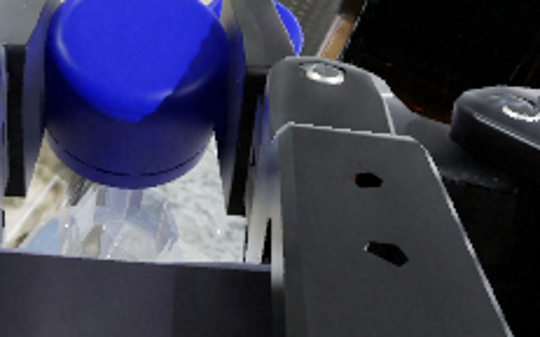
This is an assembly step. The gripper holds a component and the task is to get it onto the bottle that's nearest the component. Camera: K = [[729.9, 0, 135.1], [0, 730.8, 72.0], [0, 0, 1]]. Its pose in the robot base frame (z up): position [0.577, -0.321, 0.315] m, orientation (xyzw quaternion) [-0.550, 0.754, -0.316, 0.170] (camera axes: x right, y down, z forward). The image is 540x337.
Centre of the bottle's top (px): (124, 225)
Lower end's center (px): (127, 117)
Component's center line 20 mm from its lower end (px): (139, 34)
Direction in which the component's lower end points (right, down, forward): [-0.10, 0.66, 0.74]
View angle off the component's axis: 38.6°
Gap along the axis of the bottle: 39.9 mm
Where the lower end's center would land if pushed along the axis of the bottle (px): (111, 234)
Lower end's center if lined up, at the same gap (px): (142, 107)
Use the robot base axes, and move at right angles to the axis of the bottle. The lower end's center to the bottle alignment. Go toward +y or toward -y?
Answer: -y
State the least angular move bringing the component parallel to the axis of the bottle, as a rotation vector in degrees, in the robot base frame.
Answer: [0, 0, 0]
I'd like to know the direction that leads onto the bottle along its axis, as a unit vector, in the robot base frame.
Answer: [0.00, 0.00, -1.00]
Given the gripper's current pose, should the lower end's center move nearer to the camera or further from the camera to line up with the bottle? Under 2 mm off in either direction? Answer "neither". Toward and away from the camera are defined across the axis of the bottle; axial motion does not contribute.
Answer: Further
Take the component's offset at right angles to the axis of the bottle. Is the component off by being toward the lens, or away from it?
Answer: Toward the lens, 2.7 mm.
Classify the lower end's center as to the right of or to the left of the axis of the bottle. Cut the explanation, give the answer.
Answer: Left
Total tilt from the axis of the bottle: 0.2°
